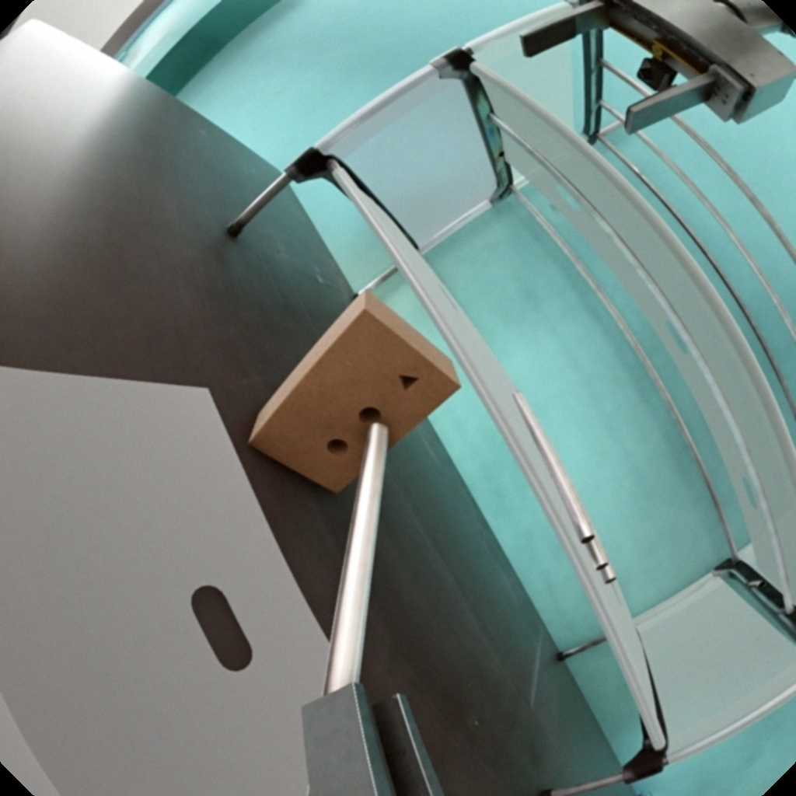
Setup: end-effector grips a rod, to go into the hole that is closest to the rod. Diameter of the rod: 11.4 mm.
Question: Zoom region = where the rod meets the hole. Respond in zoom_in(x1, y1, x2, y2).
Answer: zoom_in(330, 390, 430, 490)
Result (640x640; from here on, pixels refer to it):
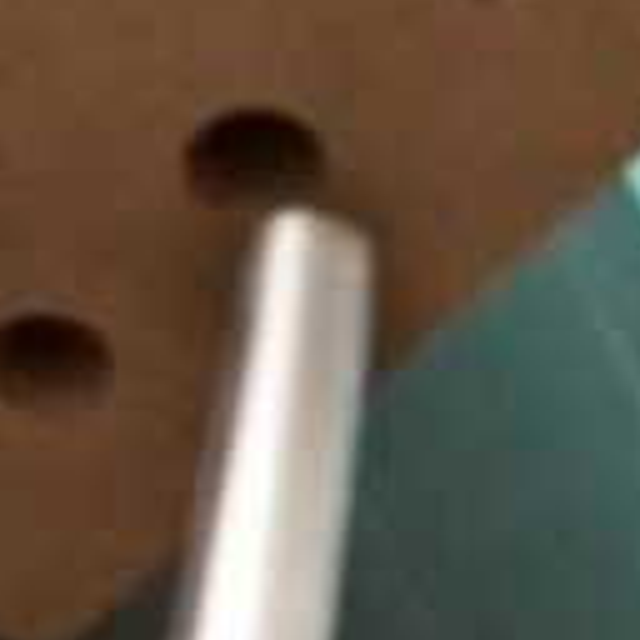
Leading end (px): (310, 263)
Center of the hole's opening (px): (255, 169)
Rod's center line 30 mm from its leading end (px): (270, 515)
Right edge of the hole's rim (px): (330, 167)
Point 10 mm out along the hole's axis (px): (256, 243)
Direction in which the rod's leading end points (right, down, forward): [0.06, -0.58, 0.81]
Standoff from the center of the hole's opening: 4 mm
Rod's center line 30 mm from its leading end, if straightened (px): (319, 514)
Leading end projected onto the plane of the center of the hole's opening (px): (309, 237)
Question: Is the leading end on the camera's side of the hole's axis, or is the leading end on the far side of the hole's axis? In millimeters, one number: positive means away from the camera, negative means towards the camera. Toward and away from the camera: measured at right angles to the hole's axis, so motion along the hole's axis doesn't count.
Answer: 8
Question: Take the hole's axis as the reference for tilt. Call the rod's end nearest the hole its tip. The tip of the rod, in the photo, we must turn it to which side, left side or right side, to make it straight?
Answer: left
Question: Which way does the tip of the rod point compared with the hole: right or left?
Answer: Right
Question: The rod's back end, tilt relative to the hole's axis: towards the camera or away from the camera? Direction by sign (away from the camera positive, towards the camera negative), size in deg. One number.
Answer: 0
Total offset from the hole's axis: 9 mm
